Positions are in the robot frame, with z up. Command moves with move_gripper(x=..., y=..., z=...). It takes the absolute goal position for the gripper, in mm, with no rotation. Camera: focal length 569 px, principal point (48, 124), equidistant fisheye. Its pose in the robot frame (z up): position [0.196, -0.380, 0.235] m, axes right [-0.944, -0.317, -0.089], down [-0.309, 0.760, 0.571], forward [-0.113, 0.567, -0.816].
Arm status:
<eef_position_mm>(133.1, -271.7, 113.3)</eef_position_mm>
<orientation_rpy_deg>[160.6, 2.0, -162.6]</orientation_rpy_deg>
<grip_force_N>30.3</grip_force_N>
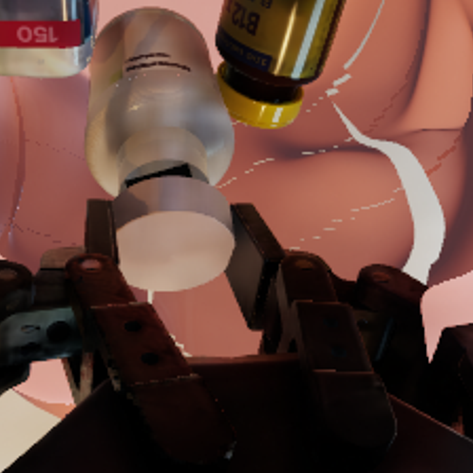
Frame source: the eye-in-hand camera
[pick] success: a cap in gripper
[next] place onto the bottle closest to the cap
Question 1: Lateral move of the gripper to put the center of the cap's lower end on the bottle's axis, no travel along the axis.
move_gripper(x=132.2, y=-270.0, z=113.3)
